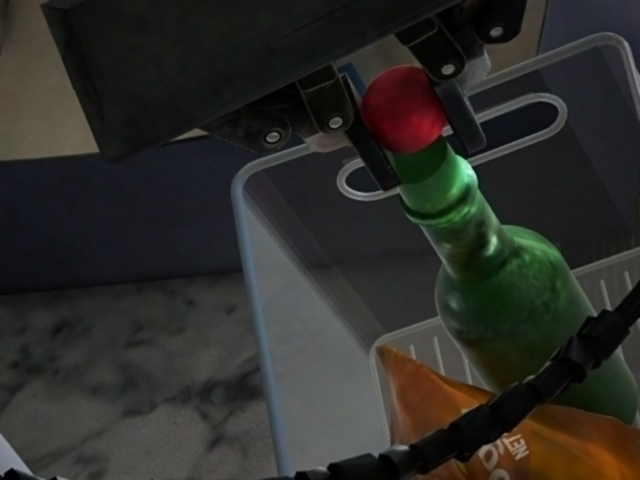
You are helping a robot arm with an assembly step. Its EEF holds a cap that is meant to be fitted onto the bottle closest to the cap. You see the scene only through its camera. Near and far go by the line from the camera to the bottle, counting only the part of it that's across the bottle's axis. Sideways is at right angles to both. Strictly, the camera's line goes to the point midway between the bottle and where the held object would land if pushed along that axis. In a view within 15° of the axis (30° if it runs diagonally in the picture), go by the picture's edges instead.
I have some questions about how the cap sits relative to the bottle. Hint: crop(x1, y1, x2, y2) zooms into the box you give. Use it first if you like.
crop(370, 60, 530, 220)
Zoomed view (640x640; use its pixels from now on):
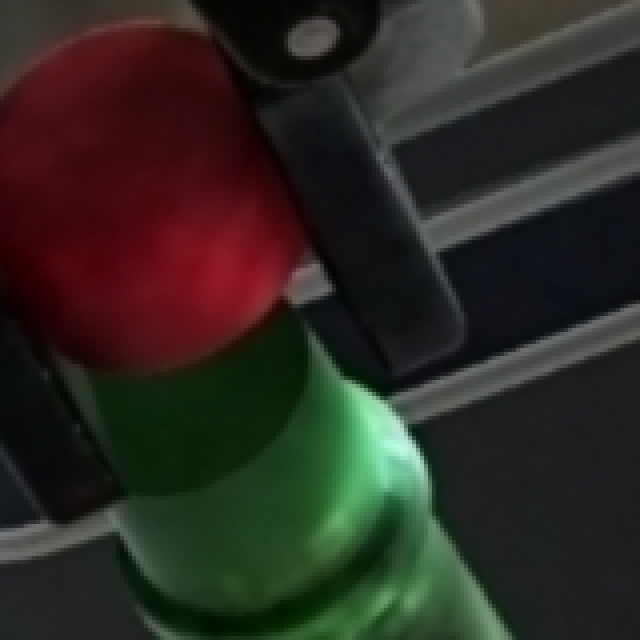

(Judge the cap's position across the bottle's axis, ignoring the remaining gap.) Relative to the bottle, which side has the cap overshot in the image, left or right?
Right

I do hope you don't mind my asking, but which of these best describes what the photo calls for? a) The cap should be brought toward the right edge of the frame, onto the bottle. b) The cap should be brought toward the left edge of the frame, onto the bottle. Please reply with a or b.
b
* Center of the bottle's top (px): (184, 382)
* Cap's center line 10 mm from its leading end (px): (121, 173)
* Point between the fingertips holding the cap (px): (232, 356)
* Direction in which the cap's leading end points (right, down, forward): [0.37, 0.51, 0.77]
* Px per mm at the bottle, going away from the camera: 9.7
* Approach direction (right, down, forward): [0.37, 0.51, 0.77]
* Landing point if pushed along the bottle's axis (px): (241, 364)
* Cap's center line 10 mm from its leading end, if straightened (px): (121, 173)
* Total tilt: 0 degrees
